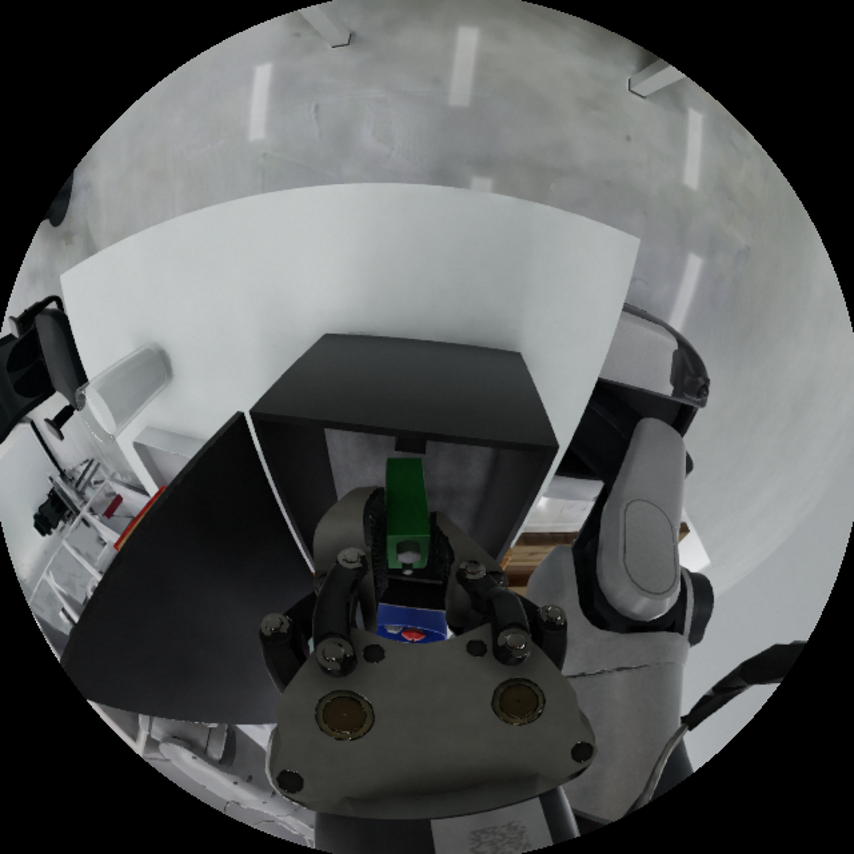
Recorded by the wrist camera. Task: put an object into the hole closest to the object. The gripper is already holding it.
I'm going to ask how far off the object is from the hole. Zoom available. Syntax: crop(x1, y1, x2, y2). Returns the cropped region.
crop(270, 350, 520, 600)
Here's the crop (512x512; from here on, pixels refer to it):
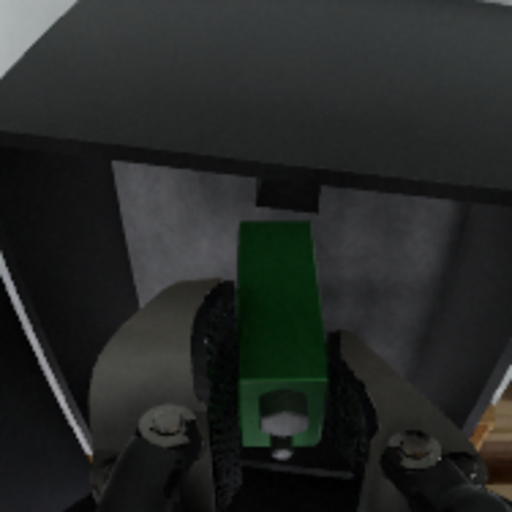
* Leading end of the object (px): [273, 259]
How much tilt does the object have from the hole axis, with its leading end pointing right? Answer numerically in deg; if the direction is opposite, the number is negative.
-9.8
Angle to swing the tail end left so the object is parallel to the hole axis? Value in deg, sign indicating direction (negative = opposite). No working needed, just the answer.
9.8
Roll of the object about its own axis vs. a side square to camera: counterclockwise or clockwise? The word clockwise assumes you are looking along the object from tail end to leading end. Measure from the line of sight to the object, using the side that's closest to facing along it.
Clockwise
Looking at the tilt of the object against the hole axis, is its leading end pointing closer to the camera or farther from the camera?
Farther
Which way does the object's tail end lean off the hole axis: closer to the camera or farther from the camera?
Closer
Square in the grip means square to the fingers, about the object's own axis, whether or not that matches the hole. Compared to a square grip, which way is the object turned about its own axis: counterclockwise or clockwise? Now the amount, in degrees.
Counterclockwise, 0.1°
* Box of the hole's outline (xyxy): [255, 127, 326, 214]
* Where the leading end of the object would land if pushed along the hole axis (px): [290, 177]
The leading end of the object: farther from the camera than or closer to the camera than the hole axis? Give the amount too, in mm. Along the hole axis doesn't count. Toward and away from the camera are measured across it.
Farther, 1.7 mm
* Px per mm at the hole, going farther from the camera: 2.5
